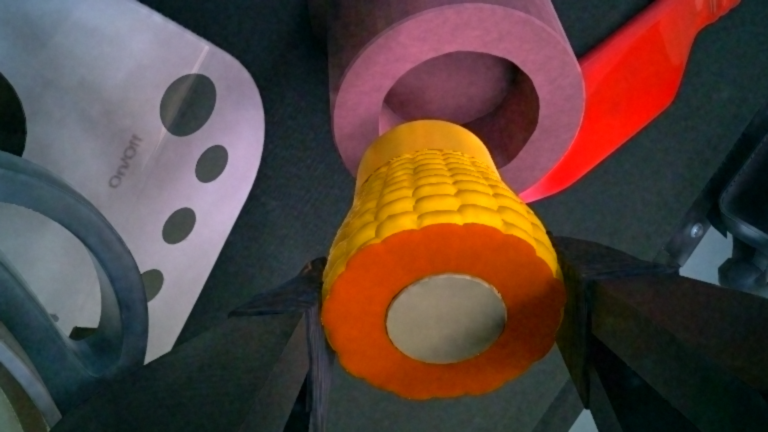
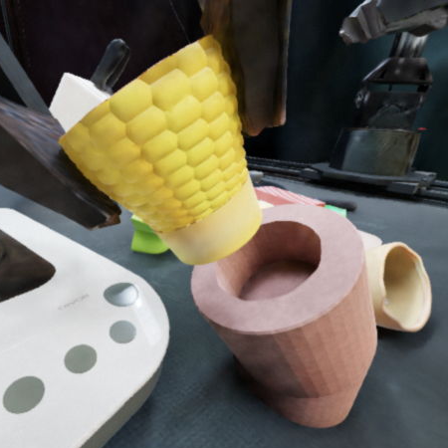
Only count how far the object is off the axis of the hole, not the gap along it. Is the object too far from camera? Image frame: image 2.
No

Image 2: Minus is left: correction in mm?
8.6 mm

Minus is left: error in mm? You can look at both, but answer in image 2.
-8.6 mm

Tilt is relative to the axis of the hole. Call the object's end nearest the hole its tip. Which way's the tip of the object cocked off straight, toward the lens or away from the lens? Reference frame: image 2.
Toward

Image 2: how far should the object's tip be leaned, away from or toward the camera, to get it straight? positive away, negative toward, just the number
+5.4°

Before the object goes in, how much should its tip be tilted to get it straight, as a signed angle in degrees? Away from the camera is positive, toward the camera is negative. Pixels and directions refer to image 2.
+5.4°
